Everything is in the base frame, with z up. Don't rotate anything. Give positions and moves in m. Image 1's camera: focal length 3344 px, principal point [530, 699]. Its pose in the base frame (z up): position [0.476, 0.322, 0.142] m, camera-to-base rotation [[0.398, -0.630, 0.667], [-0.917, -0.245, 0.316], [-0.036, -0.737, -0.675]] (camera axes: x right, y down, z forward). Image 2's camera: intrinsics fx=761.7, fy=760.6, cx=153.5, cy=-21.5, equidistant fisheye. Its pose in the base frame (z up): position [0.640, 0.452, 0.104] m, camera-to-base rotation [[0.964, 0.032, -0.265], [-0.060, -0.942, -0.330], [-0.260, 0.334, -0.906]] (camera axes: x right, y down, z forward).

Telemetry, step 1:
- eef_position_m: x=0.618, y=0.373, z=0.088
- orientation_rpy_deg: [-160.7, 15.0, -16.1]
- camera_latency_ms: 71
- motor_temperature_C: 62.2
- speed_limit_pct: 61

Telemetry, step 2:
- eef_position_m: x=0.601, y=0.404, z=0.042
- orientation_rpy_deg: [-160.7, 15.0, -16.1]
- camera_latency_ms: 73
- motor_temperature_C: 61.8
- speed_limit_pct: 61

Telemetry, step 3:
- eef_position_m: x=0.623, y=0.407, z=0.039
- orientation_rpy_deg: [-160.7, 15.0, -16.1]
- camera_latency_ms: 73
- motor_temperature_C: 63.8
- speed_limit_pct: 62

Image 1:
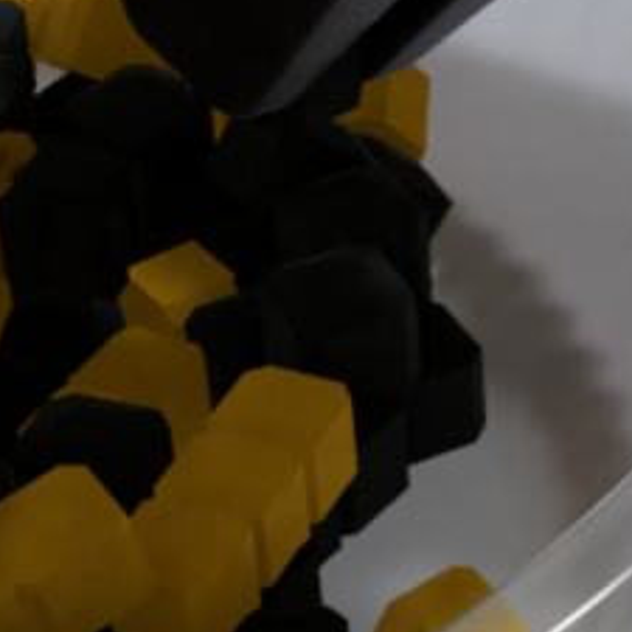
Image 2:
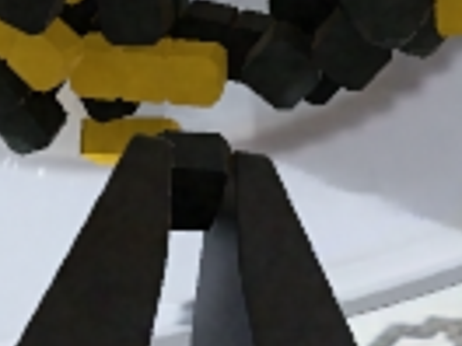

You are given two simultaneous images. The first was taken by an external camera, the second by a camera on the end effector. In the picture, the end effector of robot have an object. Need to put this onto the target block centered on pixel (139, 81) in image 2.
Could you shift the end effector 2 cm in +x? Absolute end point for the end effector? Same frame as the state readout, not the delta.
x=0.643, y=0.407, z=0.039
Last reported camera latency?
73 ms
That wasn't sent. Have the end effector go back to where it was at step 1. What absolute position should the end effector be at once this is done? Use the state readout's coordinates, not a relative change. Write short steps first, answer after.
Now at x=0.623, y=0.407, z=0.039
Move by x=-0.005, y=-0.034, z=0.049
x: 0.623 - 0.005 = 0.618
y: 0.407 - 0.034 = 0.373
z: 0.039 + 0.049 = 0.088
So: x=0.618, y=0.373, z=0.088
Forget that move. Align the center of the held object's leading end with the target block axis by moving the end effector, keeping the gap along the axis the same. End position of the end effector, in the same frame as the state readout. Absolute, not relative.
x=0.612, y=0.406, z=0.039
